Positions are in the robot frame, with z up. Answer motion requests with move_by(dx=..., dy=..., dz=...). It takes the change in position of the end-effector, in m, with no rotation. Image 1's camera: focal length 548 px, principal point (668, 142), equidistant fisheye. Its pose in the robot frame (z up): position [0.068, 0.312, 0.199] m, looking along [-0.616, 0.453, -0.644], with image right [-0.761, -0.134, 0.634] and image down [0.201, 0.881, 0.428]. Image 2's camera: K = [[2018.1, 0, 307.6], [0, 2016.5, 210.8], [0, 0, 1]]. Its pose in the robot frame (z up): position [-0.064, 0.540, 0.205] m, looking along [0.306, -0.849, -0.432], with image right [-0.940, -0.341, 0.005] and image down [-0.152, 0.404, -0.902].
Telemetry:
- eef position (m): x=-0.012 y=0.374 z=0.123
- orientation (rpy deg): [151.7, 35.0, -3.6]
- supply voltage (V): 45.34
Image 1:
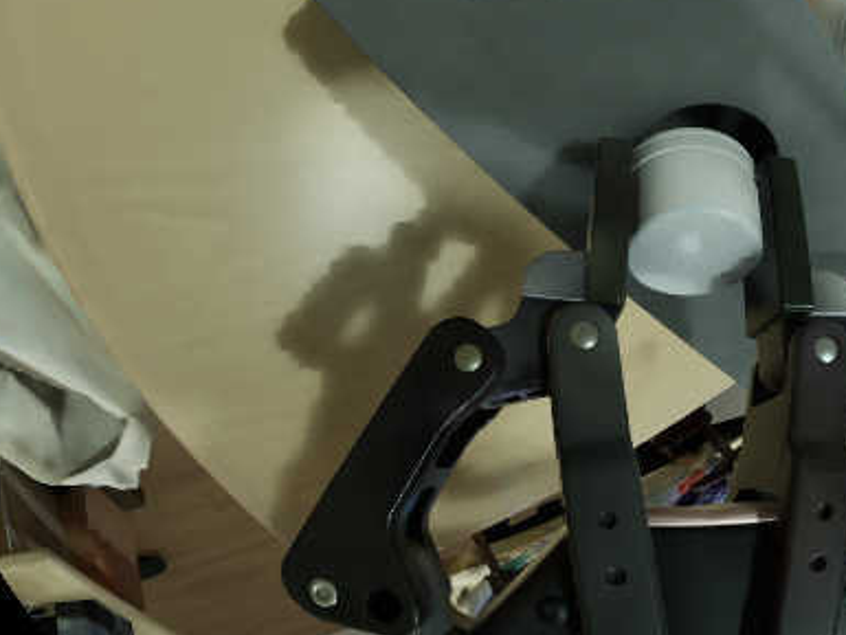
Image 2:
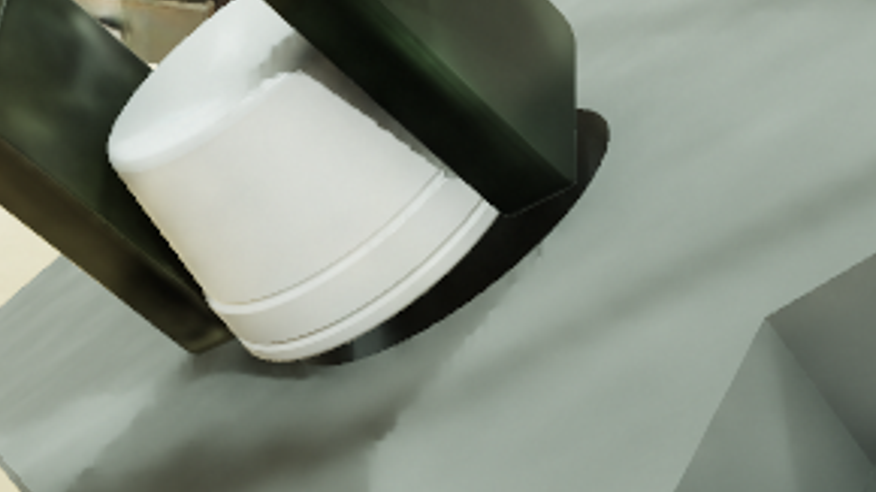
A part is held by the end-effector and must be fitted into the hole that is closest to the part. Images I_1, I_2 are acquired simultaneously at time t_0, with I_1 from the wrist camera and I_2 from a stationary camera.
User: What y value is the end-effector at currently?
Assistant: 0.374
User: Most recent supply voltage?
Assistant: 45.34 V
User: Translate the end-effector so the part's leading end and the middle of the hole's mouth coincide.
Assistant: move_by(dx=-0.006, dy=-0.002, dz=0.000)
